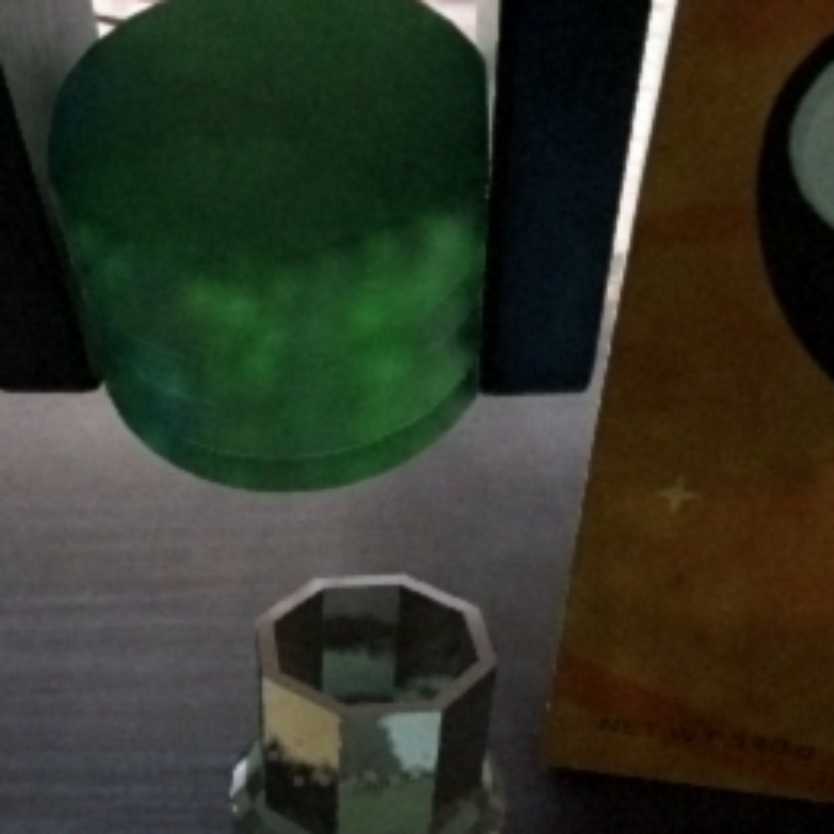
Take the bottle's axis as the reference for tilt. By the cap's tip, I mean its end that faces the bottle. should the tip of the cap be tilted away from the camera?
no
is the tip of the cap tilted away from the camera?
yes
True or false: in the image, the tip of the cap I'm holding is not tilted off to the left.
True
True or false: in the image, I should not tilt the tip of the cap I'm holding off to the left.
False
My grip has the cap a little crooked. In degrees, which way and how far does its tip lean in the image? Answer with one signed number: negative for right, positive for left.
-4.9°
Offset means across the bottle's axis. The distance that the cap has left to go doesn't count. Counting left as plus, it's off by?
6.0 mm
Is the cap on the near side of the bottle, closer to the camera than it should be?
Yes
